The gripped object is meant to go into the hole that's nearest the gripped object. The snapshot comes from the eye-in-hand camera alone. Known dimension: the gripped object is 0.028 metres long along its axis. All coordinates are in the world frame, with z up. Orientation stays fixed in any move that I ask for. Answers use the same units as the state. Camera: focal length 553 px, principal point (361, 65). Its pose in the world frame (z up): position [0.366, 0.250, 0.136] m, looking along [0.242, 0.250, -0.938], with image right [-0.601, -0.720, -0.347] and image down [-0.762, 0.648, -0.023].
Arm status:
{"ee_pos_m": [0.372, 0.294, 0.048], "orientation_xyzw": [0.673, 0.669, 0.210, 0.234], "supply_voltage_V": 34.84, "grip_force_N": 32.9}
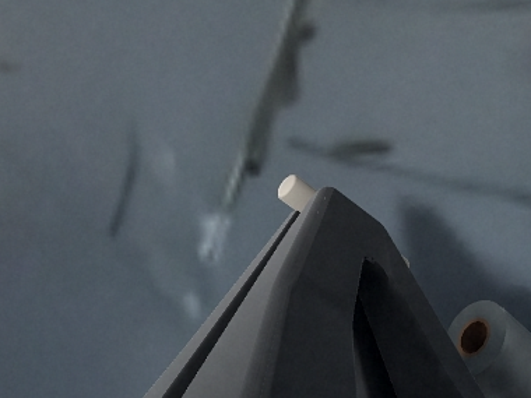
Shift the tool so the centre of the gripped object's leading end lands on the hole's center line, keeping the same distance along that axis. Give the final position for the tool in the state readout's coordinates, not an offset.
[0.368, 0.290, 0.055]
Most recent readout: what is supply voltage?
34.84 V
